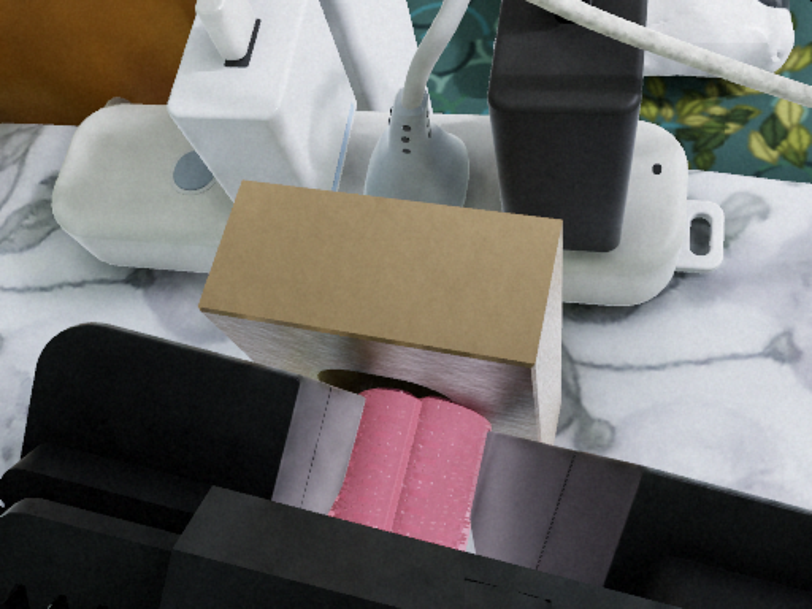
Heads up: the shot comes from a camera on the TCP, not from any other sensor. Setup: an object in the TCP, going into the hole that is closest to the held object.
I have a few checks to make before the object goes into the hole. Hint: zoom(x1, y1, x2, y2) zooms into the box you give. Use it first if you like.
zoom(260, 229, 640, 609)
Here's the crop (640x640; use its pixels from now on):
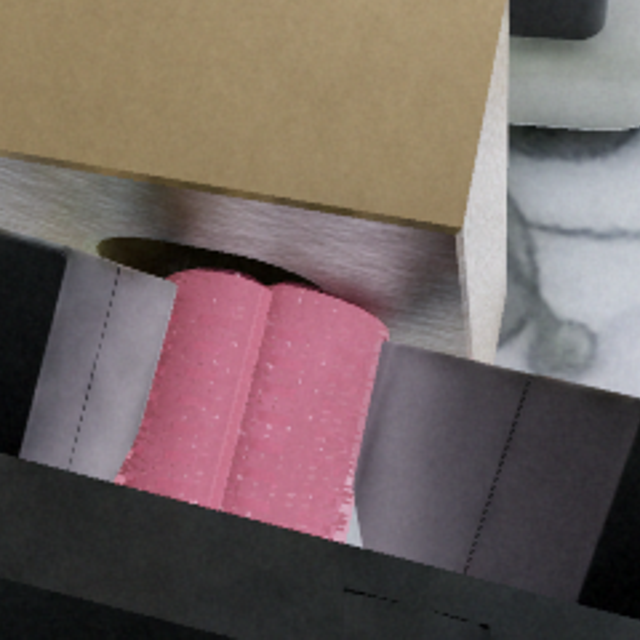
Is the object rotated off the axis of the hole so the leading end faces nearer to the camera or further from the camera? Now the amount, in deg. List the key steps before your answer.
If it were straight, the object would be seen about 77° from end-on
It's seen about 76° from end-on
Its tail end leans 77 - 76 = 1° nearer to the camera, so its leading end points further from the camera
Final answer: 1° further
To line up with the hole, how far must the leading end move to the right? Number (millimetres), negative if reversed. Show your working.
Leading end at (278,303), hole at (215,279)
Gap along the axis ≈ 0.5 mm
Pushed straight in, it lands at (279,298)
Its miss has a component of 67.0 px to the right
Scale that way ≈ 8.34 px/mm
Offset = 67.0 / 8.34 = 8.0 mm
Final answer: -8.0
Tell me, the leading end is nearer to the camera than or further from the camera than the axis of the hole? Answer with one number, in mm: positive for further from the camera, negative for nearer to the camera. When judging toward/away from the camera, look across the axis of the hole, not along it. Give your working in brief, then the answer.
Leading end at (278,303), hole at (215,279)
Gap along the axis ≈ 0.5 mm
Pushed straight in, it lands at (279,298)
Its miss has a component of 3.4 px further from the camera
Scale that way ≈ 1.97 px/mm
Offset = 3.4 / 1.97 = 1.7 mm
Final answer: 1.7
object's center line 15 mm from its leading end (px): (248,425)
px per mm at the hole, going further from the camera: 2.0
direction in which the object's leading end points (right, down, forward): [0.24, -0.90, 0.36]
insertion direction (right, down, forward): [0.23, -0.91, 0.34]
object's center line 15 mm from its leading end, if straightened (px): (249,425)
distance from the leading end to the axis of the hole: 8.2 mm
